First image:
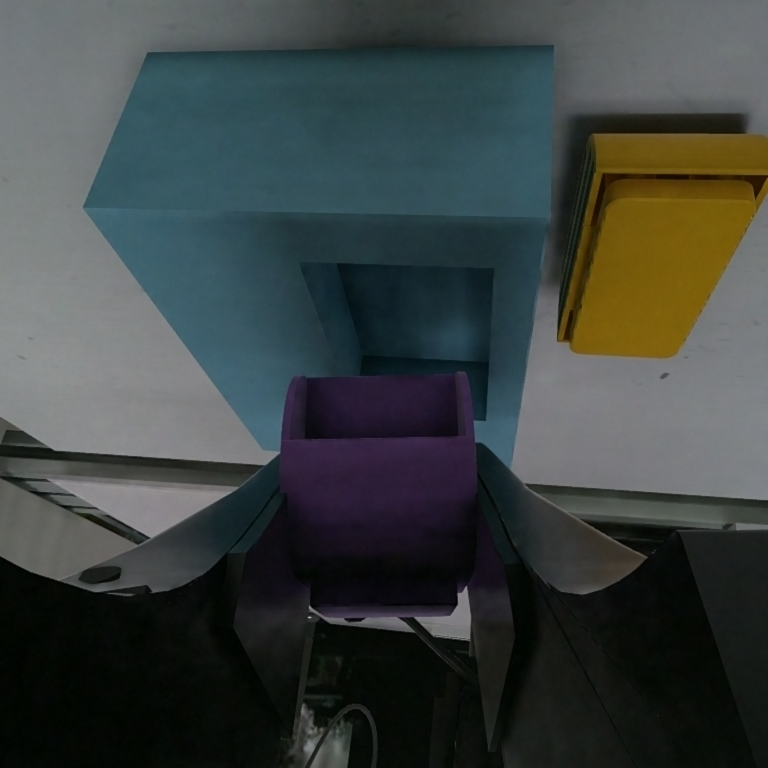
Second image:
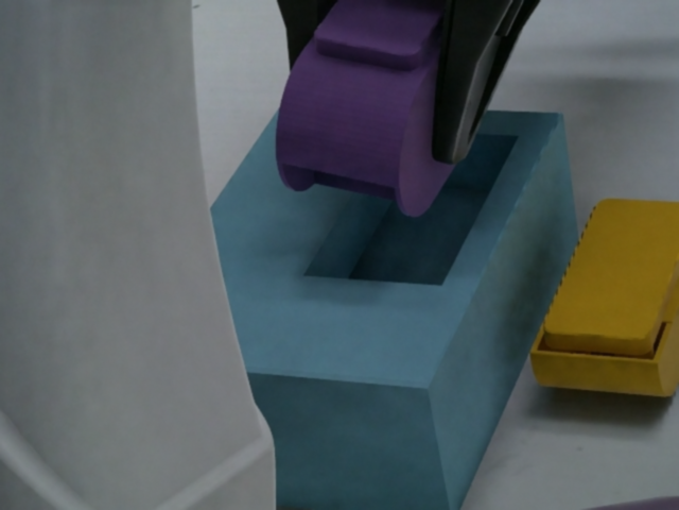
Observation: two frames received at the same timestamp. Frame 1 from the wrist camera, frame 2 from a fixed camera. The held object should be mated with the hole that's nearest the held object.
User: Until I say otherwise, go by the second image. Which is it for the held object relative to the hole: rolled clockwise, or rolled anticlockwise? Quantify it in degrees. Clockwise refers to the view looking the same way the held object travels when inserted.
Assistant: clockwise, 4°
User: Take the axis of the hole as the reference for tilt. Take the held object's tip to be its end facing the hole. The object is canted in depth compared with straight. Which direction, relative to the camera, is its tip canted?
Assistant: Away from the camera
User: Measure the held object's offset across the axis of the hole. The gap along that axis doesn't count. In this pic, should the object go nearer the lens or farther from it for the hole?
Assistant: Nearer
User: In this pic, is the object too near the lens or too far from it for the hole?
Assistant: Too far
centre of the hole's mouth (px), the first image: (408,355)
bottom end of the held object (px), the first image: (383,404)
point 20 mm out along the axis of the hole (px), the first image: (398,437)
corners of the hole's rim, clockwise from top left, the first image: (298,261), (493,268), (486,421), (353,412)
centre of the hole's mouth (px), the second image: (414,203)
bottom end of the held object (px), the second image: (393,158)
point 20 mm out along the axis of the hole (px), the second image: (402,136)
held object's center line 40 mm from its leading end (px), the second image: (384,26)
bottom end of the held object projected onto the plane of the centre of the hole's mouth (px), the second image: (400,201)
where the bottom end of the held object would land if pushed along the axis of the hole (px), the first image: (391,353)
